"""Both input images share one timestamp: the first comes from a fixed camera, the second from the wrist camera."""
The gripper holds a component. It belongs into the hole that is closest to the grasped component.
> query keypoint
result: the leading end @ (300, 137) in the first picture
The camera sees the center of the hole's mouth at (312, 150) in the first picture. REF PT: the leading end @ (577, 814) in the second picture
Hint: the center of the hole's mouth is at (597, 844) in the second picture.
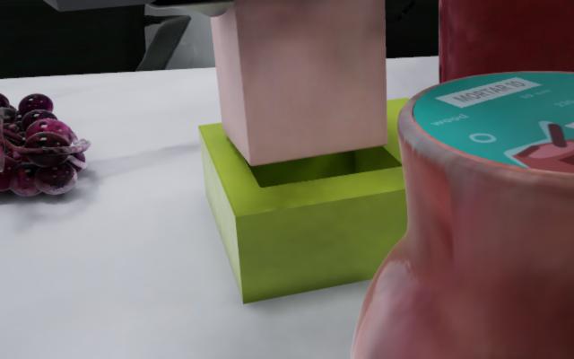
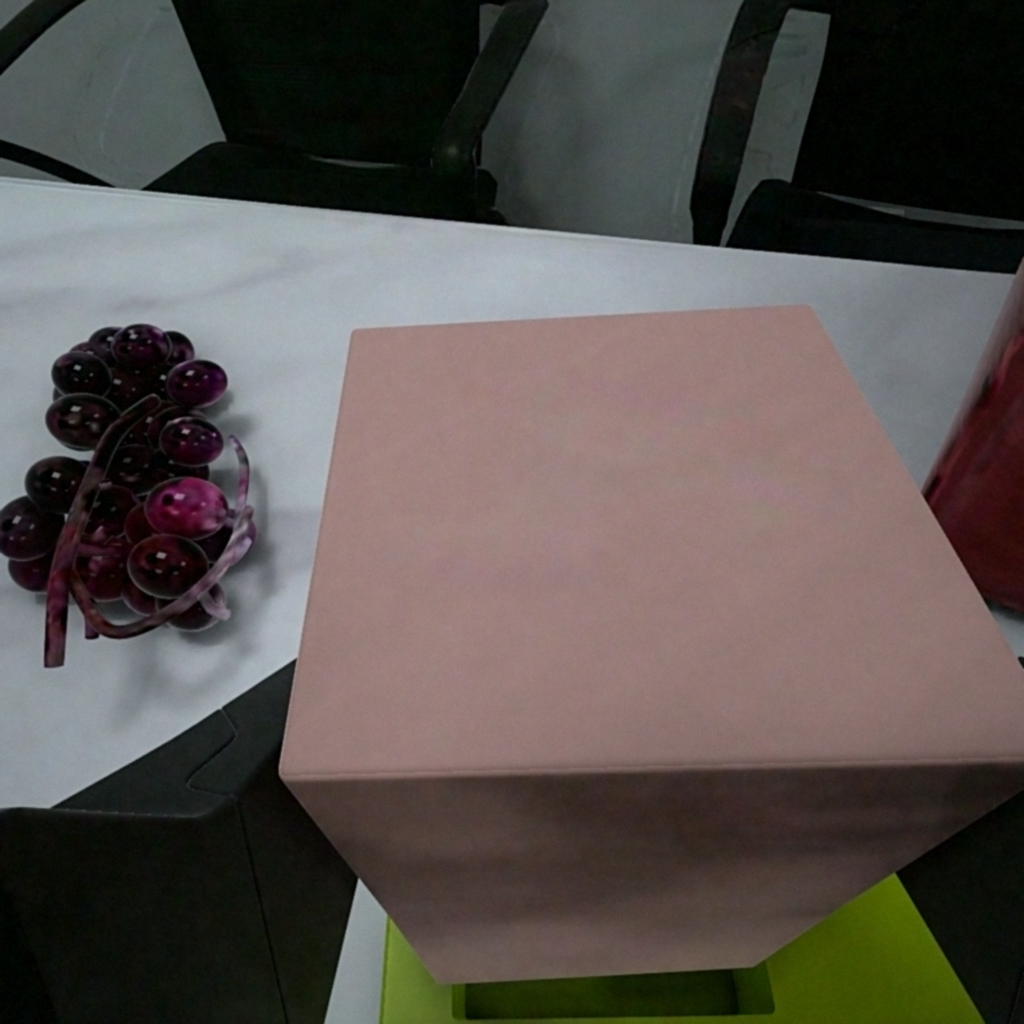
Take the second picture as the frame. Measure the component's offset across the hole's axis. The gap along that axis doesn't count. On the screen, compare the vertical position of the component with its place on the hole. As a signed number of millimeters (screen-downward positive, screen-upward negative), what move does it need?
+5.0 mm
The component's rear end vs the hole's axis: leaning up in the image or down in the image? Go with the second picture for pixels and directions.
up
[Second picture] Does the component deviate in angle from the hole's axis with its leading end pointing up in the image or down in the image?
down
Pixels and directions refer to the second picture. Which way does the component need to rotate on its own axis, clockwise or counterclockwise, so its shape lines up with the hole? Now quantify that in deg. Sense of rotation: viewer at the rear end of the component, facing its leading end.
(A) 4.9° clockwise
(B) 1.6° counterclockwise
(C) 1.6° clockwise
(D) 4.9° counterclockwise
C
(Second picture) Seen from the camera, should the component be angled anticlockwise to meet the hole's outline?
No
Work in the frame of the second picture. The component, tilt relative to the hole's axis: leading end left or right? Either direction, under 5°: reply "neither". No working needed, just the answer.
neither
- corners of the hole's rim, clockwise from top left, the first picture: (232, 136), (354, 119), (403, 166), (259, 188)
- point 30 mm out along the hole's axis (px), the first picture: (309, 85)
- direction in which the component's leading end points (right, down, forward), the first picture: [0.07, 0.93, 0.35]
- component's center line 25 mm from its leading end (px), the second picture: (582, 770)
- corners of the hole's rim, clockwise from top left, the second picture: (457, 712), (713, 703), (776, 1014), (449, 1023)
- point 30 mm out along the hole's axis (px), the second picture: (608, 809)
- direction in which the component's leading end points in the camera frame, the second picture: [0.03, 0.66, 0.75]
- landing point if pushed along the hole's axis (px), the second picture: (576, 819)
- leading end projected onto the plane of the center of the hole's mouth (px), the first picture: (300, 147)
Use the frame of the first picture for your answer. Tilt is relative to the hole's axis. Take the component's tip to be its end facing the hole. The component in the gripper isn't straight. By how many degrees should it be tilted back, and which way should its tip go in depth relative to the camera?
4.4°, tip away from the camera
